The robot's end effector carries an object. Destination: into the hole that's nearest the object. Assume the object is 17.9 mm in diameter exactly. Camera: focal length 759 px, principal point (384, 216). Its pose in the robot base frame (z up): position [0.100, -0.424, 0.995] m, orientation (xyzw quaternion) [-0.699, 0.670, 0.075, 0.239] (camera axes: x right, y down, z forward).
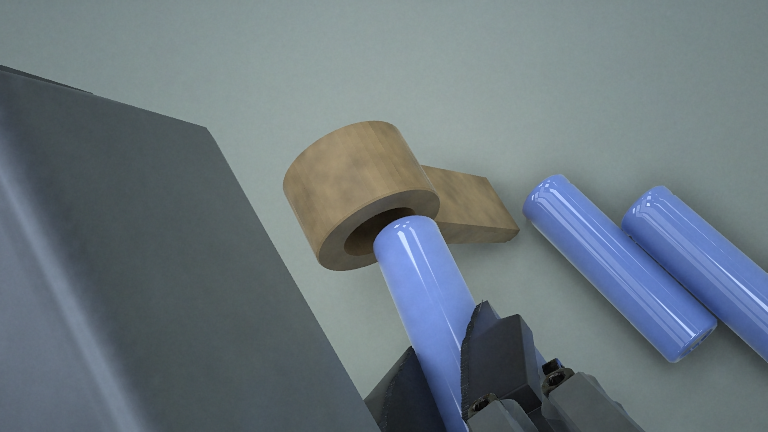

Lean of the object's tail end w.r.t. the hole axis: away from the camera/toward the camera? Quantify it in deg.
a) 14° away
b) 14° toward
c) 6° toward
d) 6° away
b
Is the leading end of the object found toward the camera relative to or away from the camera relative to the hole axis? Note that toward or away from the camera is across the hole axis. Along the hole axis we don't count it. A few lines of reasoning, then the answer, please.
Leading end at (404, 236), hole at (380, 232)
Gap along the axis ≈ 5.7 mm
Pushed straight in, it lands at (394, 219)
Its miss has a component of 4.2 px toward the camera
Scale that way ≈ 1.55 px/mm
Offset = 4.2 / 1.55 = 2.7 mm
Answer: toward
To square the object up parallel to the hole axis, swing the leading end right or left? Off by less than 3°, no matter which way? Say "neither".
left
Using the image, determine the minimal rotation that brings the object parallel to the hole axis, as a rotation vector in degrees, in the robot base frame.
[8, -12, 1]
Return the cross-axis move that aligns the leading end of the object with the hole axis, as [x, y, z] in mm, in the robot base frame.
[-3.1, 4.5, -1.3]
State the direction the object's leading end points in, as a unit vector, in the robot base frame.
[0.80, 0.54, -0.25]
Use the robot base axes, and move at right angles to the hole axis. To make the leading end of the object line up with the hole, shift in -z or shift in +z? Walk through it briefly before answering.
Move right ≈ -5.0 mm, along [0.55, -0.79, -0.26]
Move away from the camera ≈ 2.7 mm, along [-0.15, 0.21, -0.97]
z: -5.0 × -0.26 + 2.7 × -0.97 = -1.3 mm
Answer: -z
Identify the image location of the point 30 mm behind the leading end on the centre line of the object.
(446, 329)
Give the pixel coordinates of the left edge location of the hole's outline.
(345, 251)
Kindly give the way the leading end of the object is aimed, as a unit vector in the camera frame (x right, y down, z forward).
[-0.31, -0.72, 0.62]
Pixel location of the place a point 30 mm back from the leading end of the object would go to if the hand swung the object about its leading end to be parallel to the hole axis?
(460, 335)
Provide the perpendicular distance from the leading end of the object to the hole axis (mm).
5.6 mm
